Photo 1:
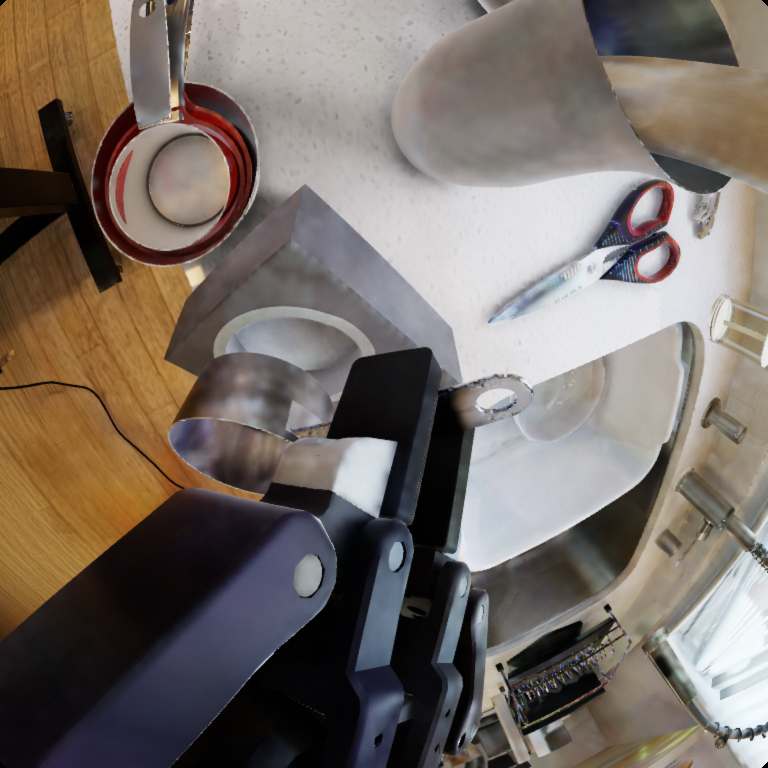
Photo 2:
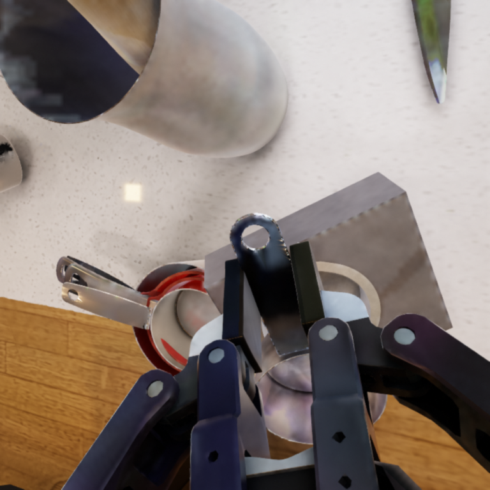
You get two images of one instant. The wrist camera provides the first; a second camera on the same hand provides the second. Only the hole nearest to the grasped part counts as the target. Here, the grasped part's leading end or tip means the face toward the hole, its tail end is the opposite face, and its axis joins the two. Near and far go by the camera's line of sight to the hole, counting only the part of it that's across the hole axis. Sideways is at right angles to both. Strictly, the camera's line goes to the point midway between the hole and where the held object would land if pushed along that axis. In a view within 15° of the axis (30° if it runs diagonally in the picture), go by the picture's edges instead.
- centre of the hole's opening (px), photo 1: (294, 364)
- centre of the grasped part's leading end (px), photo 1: (265, 398)
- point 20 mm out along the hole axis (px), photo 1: (289, 408)
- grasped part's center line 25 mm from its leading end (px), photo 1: (247, 458)
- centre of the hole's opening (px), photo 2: (316, 320)
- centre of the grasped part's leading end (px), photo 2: (312, 355)
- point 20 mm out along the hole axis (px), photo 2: (325, 344)
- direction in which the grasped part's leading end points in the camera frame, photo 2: [0.05, -0.49, 0.87]
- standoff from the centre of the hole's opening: 17.5 mm
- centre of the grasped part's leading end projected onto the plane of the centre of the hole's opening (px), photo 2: (305, 333)
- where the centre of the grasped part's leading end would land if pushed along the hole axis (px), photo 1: (271, 359)
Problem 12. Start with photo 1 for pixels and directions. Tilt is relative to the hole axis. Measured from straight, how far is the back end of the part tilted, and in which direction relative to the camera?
3.3°, toward the camera
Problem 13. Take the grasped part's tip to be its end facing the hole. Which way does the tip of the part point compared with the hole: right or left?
Right
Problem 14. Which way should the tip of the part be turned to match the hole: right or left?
Left
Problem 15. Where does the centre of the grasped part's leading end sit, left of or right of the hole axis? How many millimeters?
left, 9.3 mm
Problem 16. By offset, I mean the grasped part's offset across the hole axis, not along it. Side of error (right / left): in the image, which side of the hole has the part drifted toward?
Left
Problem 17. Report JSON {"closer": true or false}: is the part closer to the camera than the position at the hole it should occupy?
{"closer": true}
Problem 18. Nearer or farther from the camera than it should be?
nearer
